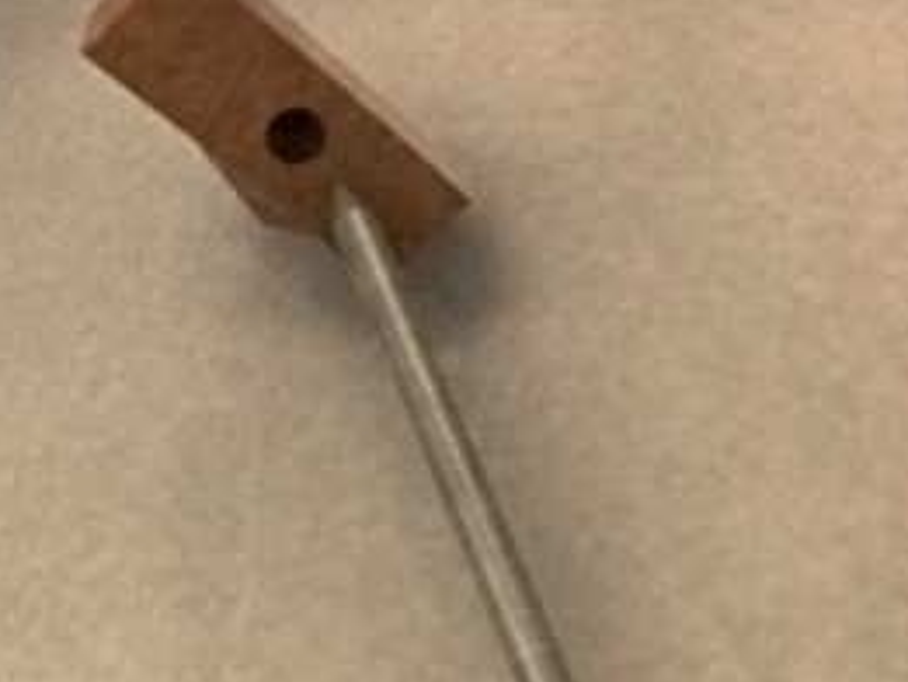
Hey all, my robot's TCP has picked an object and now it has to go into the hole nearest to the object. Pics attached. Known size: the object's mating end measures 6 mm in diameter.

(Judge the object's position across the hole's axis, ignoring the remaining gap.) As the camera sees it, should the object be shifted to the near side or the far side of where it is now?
the near side

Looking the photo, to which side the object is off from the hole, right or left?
Right

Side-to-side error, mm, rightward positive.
3.2 mm

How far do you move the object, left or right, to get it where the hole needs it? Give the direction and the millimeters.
3.2 mm left

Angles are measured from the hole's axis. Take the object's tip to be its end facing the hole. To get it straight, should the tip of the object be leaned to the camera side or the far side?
Lean it 24° to the far side.

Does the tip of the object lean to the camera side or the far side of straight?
It leans to the camera side, by 24°.
